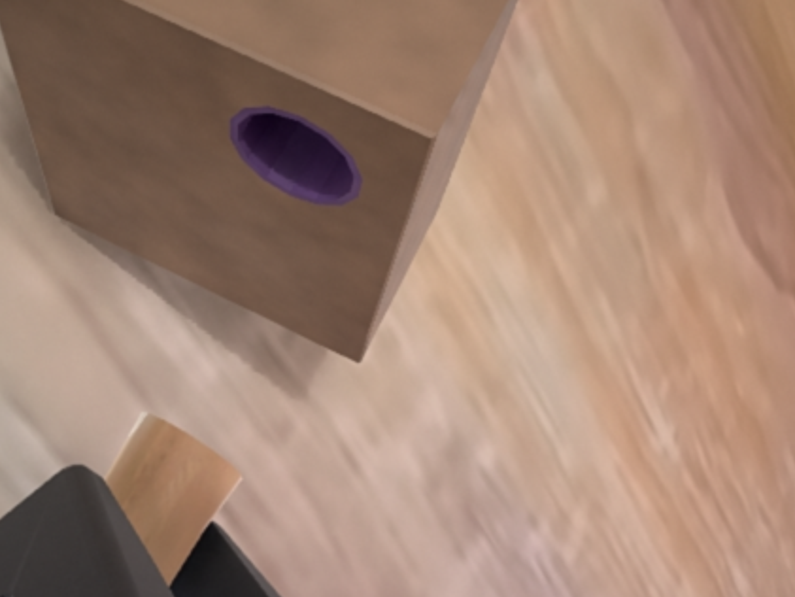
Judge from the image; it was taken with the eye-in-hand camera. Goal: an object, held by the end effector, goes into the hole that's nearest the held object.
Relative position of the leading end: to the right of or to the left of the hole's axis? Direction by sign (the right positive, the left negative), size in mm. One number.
5.9

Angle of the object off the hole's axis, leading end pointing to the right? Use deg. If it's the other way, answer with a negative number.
3.4

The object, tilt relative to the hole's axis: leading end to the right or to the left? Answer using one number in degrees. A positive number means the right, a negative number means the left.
3.4

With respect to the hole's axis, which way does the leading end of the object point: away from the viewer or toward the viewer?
toward
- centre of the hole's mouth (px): (294, 158)
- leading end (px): (192, 445)
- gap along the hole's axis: 34.3 mm
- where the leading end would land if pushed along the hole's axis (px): (340, 183)
